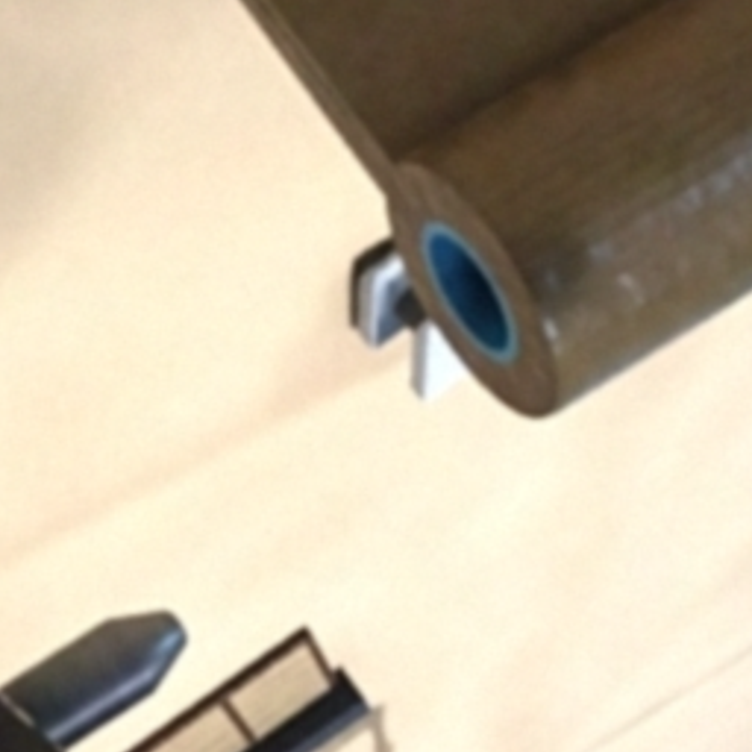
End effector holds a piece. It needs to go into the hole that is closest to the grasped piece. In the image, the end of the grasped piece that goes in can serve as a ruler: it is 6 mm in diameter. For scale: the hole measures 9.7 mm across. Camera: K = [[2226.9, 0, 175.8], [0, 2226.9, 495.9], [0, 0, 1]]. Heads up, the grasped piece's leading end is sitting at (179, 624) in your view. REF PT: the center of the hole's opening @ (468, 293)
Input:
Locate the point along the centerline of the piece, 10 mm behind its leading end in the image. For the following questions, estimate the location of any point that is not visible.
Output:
(54, 705)

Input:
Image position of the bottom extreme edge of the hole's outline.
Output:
(503, 350)

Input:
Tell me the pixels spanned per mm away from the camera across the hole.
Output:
4.7

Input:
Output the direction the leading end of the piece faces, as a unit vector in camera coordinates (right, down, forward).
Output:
[0.83, -0.52, 0.21]

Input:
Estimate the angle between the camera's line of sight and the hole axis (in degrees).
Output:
71°

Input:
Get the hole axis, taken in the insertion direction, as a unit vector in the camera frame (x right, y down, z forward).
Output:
[0.84, -0.51, 0.18]

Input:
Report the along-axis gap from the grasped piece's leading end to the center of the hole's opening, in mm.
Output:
31.5 mm

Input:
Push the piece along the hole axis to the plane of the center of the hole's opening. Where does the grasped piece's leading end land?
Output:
(560, 388)

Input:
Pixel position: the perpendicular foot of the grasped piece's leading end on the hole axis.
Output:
(98, 516)

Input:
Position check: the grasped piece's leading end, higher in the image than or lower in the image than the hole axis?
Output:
Lower

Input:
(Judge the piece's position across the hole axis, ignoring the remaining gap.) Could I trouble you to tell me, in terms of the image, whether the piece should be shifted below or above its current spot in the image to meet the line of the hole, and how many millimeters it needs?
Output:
Above, 9.2 mm

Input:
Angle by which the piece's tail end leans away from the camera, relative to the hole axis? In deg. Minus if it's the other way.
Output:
-1

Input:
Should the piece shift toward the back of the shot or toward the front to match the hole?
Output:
Toward the back

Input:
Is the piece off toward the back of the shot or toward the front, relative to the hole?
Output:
Toward the front
